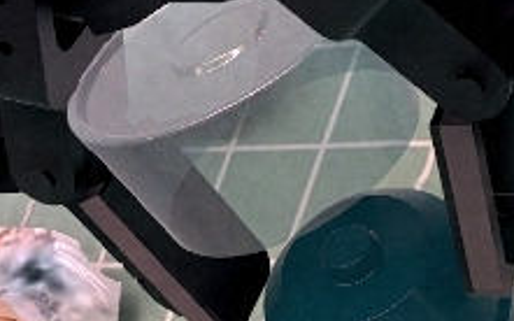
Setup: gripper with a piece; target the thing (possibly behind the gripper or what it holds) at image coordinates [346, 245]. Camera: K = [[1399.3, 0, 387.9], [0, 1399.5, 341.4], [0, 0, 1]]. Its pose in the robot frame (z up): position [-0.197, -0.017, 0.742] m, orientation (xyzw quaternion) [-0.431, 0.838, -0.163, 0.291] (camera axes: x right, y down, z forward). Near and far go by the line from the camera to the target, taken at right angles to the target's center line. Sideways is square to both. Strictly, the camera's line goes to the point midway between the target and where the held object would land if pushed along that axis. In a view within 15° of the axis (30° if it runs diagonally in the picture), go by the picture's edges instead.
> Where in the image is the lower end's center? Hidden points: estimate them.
(292, 159)
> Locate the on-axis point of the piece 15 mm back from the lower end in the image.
(248, 88)
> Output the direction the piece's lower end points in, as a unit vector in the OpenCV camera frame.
[0.43, 0.69, 0.59]
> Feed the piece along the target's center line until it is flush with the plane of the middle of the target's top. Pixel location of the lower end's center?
(346, 244)
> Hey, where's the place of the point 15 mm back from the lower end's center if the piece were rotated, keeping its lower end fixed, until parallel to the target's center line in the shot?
(254, 100)
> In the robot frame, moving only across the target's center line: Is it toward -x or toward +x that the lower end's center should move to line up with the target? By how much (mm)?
0 mm
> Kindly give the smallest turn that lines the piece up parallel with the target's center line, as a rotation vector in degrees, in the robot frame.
[-2, -15, 0]
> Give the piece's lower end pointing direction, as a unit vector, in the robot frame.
[-0.26, 0.03, -0.96]
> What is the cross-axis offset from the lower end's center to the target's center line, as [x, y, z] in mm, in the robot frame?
[-0.3, 0.2, 0.0]
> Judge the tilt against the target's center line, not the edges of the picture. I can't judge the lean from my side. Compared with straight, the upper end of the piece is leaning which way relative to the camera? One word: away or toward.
away
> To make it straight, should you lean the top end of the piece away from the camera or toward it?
toward
